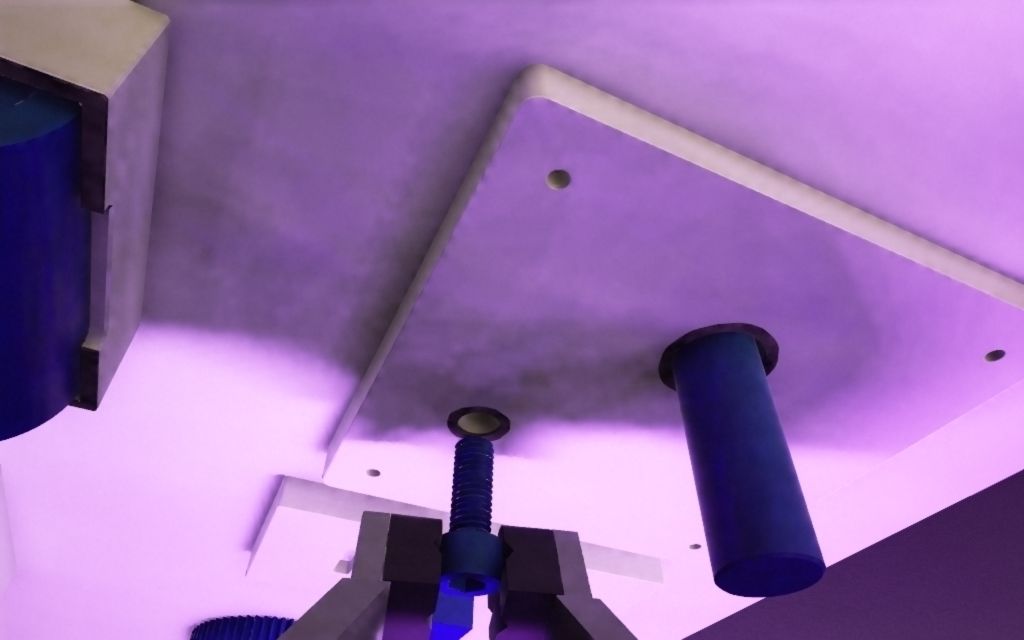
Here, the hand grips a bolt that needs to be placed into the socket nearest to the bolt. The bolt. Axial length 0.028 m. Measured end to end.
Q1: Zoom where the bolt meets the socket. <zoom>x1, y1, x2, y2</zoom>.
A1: <zoom>370, 370, 590, 590</zoom>
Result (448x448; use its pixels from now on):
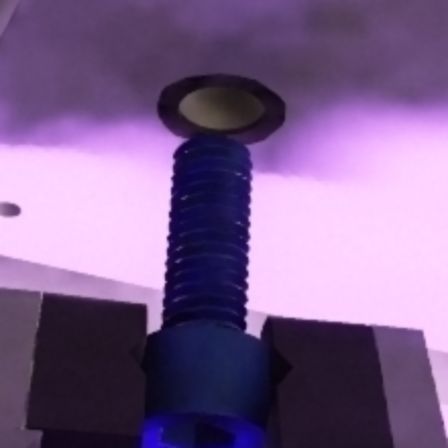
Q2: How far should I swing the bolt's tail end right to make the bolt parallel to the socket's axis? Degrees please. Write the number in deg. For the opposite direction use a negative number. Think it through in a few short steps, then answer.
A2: Leading end at [213, 155]
20 mm back along its center line: [202, 349]
If it were straight, that would be at [203, 346]
The difference has a component of 1.0 px left
At about 11.01 px/mm, that's 1.0 / 11.01 = 0.1 mm
Its tail end leans asin(0.1 / 20) = 0° that way
Answer: 0
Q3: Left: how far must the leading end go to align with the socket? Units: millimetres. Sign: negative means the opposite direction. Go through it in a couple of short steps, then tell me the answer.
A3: Leading end at [213, 155], socket at [221, 111]
Gap along the axis ≈ 4.3 mm
Pushed straight in, it lands at [215, 119]
Its miss has a component of 6.2 px left
Scale that way ≈ 9.79 px/mm
Offset = 6.2 / 9.79 = 0.6 mm
Answer: -0.6
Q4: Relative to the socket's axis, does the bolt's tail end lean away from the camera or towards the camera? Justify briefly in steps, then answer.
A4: If it were straight, the bolt would be seen about 58° from end-on
It's seen about 60° from end-on
Its tail end leans 60 - 58 = 2° away from the camera, so its leading end points towards the camera
Answer: away
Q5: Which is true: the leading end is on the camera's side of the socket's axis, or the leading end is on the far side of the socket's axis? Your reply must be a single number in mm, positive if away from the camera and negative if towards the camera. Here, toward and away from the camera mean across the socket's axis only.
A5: 1.5
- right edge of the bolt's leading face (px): [253, 157]
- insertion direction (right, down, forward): [0.01, -0.74, 0.68]
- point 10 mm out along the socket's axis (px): [217, 198]
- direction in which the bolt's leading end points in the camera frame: [0.01, -0.76, 0.65]
